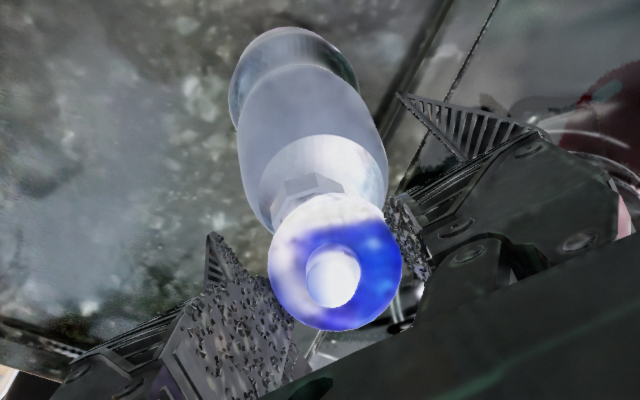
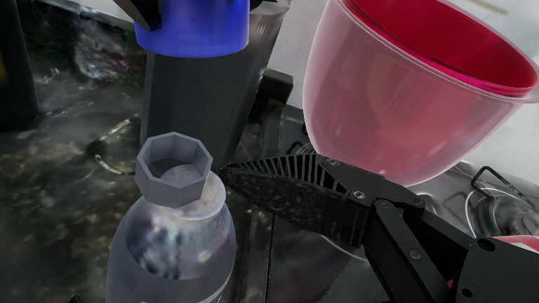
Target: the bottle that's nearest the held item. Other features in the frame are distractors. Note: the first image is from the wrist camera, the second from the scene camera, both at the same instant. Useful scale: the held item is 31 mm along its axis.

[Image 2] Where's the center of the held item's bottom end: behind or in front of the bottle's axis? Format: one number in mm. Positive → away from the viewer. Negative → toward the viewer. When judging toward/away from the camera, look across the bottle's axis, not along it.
9.9
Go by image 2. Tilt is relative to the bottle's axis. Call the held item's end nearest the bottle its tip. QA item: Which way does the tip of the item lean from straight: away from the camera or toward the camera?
The tip leans 13° toward the camera.
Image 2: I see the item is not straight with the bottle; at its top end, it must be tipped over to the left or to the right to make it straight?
It must be tipped to the right.
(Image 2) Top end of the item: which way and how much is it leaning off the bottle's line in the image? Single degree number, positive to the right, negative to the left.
-14°
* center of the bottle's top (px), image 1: (314, 226)
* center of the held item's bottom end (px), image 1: (336, 254)
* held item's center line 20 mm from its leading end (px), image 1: (333, 272)
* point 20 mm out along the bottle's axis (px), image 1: (322, 257)
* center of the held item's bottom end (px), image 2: (194, 40)
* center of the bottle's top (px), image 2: (176, 158)
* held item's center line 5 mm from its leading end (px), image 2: (193, 21)
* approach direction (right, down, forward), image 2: [-0.32, 0.66, 0.68]
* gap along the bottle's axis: 38.0 mm
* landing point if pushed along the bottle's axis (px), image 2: (176, 136)
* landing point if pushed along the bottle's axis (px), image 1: (320, 194)
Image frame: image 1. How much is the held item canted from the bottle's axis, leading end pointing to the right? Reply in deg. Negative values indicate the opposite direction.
5
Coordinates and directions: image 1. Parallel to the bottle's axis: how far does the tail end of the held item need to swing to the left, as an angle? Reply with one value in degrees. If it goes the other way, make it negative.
-5
